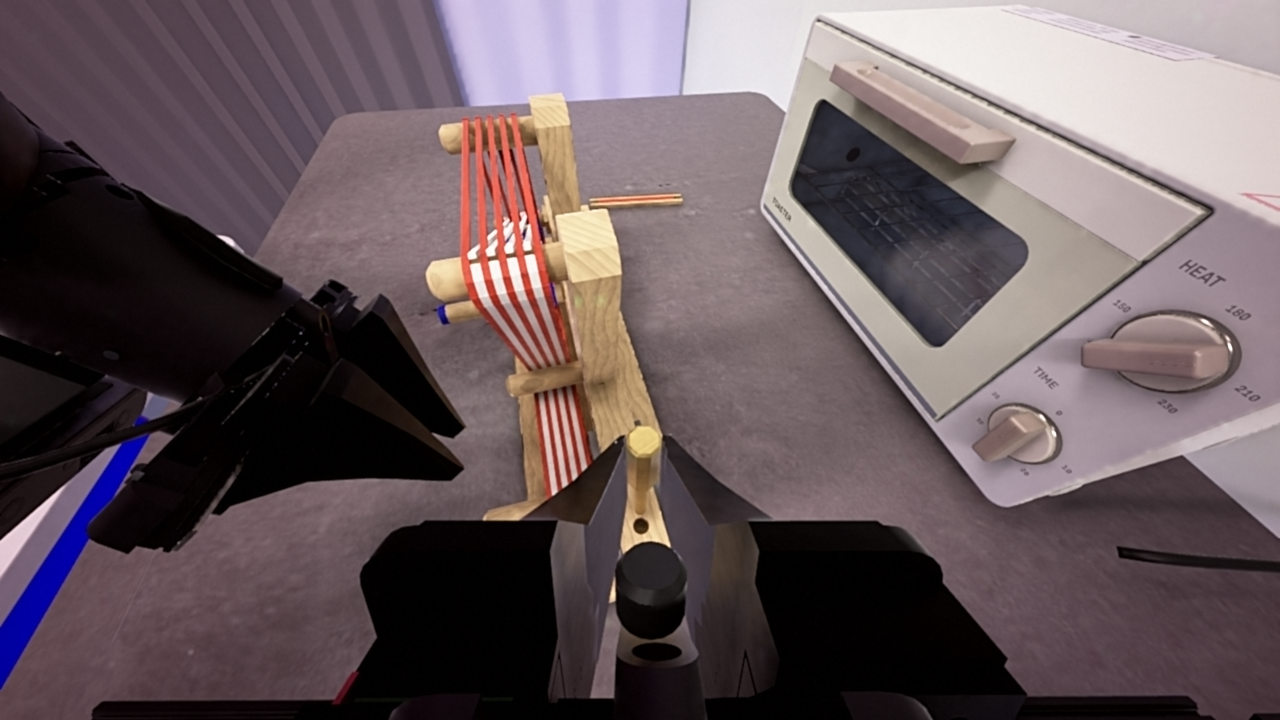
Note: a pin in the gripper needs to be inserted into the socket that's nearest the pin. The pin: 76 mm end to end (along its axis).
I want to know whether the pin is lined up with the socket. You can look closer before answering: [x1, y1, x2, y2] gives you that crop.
[590, 470, 690, 570]
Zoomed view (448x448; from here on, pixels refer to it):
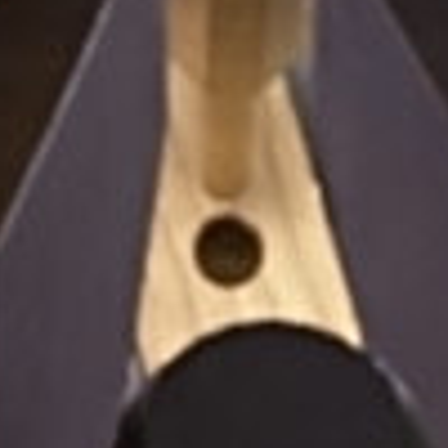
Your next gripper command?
Shift the pin 1.0 mm right and 7.2 mm towards the camera. Then push it straight in.
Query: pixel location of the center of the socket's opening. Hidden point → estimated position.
(228, 249)
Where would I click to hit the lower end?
(224, 177)
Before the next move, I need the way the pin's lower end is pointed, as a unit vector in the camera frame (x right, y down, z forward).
[-0.02, 0.61, 0.79]
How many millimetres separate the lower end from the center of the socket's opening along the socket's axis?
Can't tell exactly when looking along the axis: about 0 to 19 mm. A side view would settle it.
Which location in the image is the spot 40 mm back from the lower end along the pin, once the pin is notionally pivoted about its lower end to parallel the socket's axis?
(231, 46)
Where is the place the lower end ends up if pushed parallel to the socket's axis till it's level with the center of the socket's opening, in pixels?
(224, 179)
